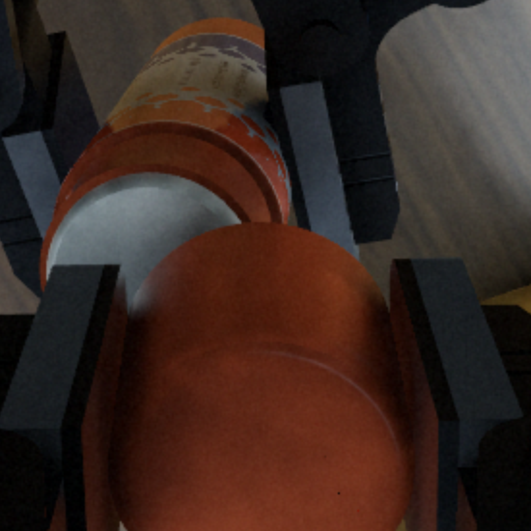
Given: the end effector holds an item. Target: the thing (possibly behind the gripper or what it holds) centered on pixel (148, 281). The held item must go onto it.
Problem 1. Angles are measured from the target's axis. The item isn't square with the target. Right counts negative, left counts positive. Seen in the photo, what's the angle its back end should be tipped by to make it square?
6°

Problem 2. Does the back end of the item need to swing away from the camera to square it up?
No

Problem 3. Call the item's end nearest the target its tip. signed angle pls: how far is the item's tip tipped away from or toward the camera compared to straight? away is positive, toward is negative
-6°

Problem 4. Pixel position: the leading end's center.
(258, 344)

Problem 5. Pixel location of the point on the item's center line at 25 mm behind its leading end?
(262, 480)

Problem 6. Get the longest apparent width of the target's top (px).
211 px

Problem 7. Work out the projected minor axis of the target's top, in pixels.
199 px

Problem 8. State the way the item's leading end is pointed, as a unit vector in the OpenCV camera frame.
[-0.02, -0.33, 0.94]

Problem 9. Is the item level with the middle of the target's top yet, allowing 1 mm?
No

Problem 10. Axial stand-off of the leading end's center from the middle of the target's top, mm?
8.6 mm

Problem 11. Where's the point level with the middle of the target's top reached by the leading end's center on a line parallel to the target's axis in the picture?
(264, 316)

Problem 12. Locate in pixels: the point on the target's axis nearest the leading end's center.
(136, 307)
